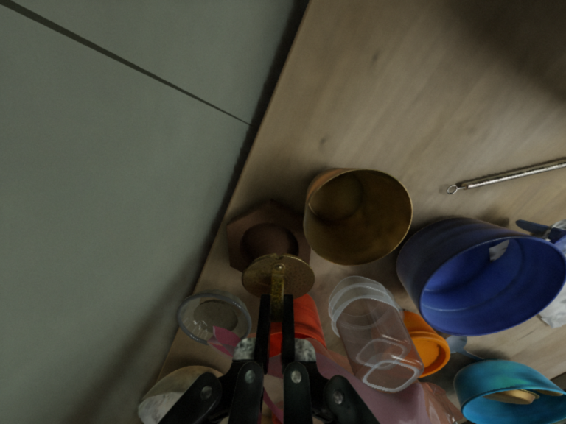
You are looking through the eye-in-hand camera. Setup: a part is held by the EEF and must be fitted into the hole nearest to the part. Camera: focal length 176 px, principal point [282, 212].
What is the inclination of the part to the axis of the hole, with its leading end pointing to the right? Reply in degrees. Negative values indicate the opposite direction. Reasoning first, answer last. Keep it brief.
Leading end at [278, 277]
30 mm back along its center line: [279, 314]
If it were straight, that would be at [275, 309]
The difference has a component of 4.7 px to the right
At about 1.47 px/mm, that's 4.7 / 1.47 = 3.2 mm
Its back end leans asin(3.2 / 30) = 6° that way, so its leading end points to the left
Answer: -6
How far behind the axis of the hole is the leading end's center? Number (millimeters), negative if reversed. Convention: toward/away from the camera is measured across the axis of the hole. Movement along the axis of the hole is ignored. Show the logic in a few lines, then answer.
Leading end at [278, 277], hole at [269, 249]
Gap along the axis ≈ 34.3 mm
Pushed straight in, it lands at [280, 253]
Its miss has a component of 1.9 px away from the viewer
Scale that way ≈ 0.83 px/mm
Offset = 1.9 / 0.83 = 2.3 mm
Answer: 2.3
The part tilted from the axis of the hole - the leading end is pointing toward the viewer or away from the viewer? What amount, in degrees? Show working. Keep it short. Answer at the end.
Leading end at [278, 277]
30 mm back along its center line: [279, 314]
If it were straight, that would be at [275, 309]
The difference has a component of 5.5 px away from the viewer
At about 1.05 px/mm, that's 5.5 / 1.05 = 5.2 mm
Its back end leans asin(5.2 / 30) = 10° that way, so its leading end points toward the viewer
Answer: toward, 10°
